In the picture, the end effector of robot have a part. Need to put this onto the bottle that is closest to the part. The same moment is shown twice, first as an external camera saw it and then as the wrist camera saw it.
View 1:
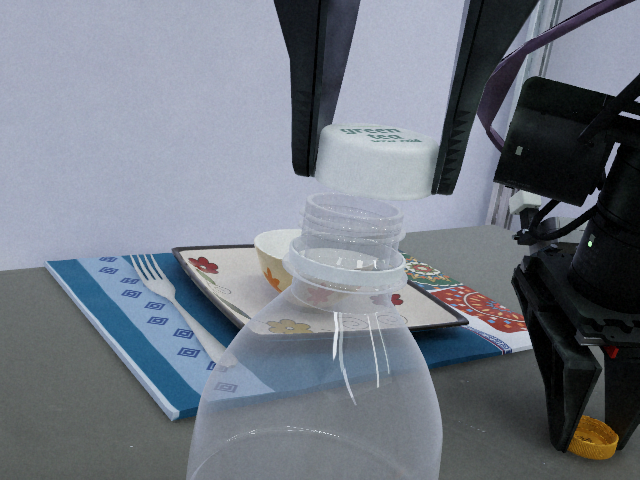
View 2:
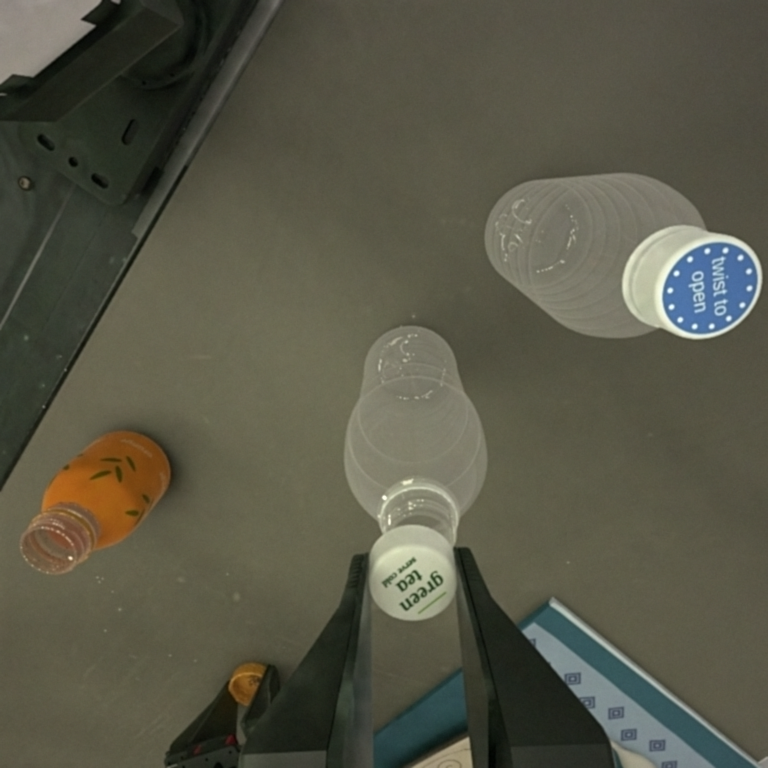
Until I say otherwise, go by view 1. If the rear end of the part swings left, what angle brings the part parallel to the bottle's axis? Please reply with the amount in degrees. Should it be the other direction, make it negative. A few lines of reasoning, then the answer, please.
Leading end at (373, 182)
10 mm back along its center line: (379, 144)
If it were straight, that would be at (380, 143)
The difference has a component of 0.9 px left
At about 4.01 px/mm, that's 0.9 / 4.01 = 0.2 mm
Its rear end leans asin(0.2 / 10) = 1° that way, so its leading end points right
Final answer: -1

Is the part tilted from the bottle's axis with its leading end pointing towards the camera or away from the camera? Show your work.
If it were straight, the part would be seen about 79° from end-on
It's seen about 75° from end-on
Its rear end leans 79 - 75 = 4° towards the camera, so its leading end points away from the camera
Final answer: away

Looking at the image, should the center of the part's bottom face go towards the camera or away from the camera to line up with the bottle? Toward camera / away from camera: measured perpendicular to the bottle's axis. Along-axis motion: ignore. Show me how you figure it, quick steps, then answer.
View 1: leading end at (373, 182), bottle at (355, 204)
View 2: leading end at (411, 562), bottle at (419, 541)
Let g be the gap along the axis, d the offset away from view 1's camera, and s the offset to the right in view 1
s ≈ 3.6 mm
In view 1 it looks 6.2 mm out along the axis: 0.97 g + 0.22 d = 6.2
In view 2 it looks 7.1 mm out along the axis: 0.59 g + 0.8 d + 0.06 s = 7.1
Solving: g = 5.3 mm, d = 4.7 mm
Final answer: towards

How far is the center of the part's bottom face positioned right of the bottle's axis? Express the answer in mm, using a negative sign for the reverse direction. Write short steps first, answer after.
Leading end at (373, 182), bottle at (355, 204)
Gap along the axis ≈ 5.3 mm
Pushed straight on, it lands at (370, 203)
Its miss has a component of 14.4 px right
Scale that way ≈ 3.95 px/mm
Offset = 14.4 / 3.95 = 3.6 mm
Final answer: +3.6
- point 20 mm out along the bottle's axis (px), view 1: (368, 125)
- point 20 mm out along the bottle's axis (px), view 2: (422, 579)
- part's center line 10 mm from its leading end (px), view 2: (412, 580)
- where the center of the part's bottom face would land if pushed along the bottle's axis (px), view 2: (411, 553)
